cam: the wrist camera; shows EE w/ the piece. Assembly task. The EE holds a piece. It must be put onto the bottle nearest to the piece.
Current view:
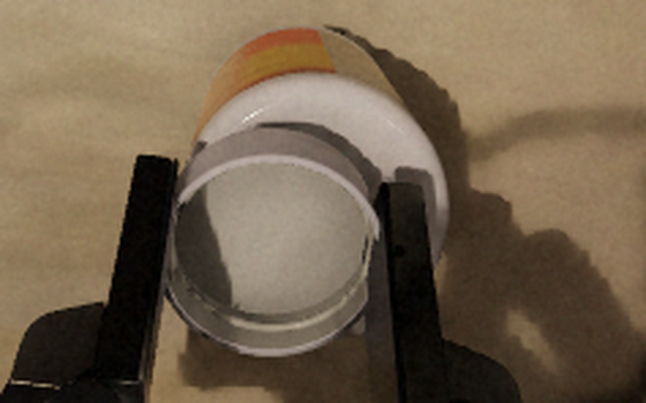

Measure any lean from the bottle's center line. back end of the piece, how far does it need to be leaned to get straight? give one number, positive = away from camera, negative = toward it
-11°
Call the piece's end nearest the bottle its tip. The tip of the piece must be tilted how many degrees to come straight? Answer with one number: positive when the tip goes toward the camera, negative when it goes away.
-11°
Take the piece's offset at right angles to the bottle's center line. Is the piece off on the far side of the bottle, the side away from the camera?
No
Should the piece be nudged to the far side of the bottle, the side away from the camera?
Yes
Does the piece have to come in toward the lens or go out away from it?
out
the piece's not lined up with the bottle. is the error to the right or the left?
to the left
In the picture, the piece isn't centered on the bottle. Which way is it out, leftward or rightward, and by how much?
Leftward, 8.9 mm
